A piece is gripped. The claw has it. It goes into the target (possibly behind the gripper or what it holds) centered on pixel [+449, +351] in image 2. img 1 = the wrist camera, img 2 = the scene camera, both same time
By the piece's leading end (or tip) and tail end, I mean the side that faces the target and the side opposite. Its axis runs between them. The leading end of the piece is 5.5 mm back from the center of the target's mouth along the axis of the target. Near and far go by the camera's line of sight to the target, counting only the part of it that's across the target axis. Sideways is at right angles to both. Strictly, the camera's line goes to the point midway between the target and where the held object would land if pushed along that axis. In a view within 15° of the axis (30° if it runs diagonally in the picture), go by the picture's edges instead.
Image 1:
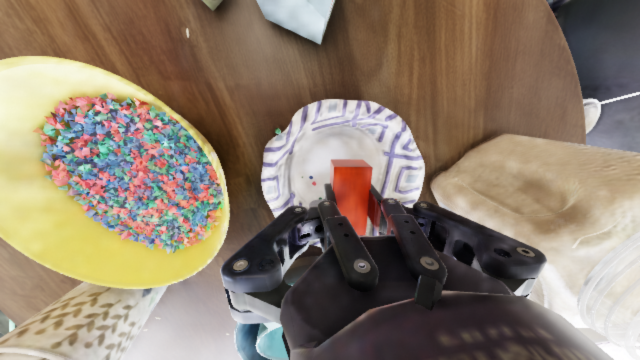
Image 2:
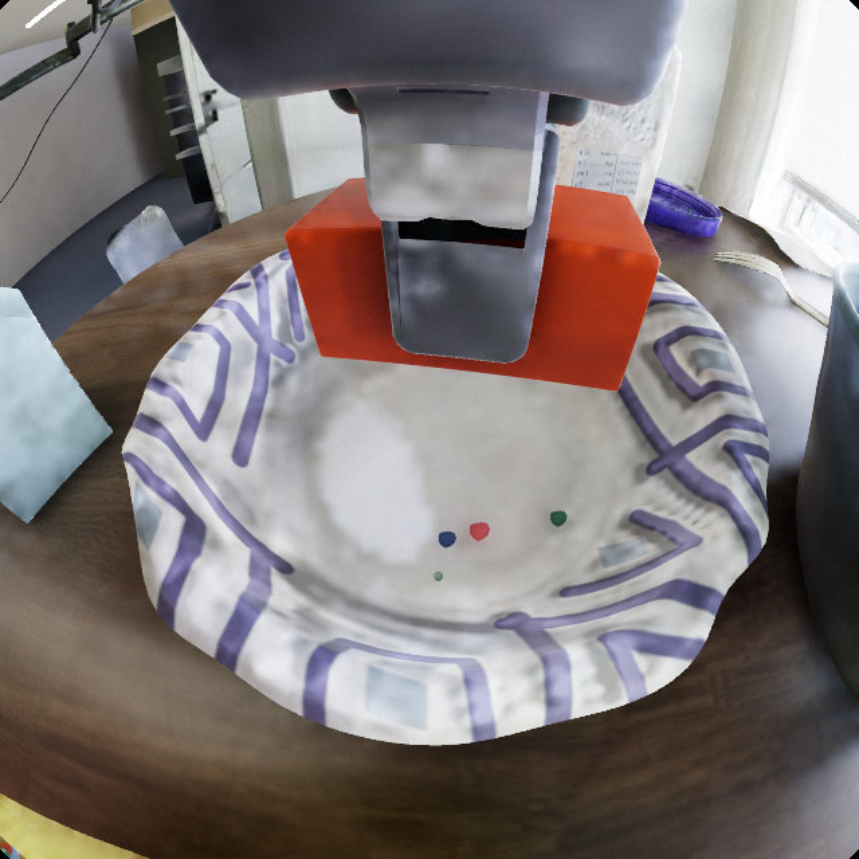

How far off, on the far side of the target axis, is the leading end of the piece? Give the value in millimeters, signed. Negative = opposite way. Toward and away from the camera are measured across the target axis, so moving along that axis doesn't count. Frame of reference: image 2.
2.4
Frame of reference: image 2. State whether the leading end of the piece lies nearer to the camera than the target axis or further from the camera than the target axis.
further
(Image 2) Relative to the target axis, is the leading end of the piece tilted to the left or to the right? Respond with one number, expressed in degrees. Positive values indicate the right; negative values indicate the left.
3
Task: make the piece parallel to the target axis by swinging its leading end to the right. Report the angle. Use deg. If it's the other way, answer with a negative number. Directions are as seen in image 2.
-3
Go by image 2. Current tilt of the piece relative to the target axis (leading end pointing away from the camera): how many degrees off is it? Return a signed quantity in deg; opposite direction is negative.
0
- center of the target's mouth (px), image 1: [341, 183]
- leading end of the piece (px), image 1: [345, 190]
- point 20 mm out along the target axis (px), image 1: [344, 192]
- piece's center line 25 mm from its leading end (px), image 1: [350, 201]
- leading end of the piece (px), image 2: [474, 326]
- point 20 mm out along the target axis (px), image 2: [451, 271]
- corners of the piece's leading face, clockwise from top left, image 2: [365, 283], [605, 306], [619, 394], [319, 358]
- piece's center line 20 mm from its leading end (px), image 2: [475, 241]
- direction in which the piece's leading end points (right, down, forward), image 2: [0.06, 0.62, 0.78]
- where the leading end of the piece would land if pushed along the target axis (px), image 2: [472, 346]
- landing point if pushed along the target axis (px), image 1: [344, 188]
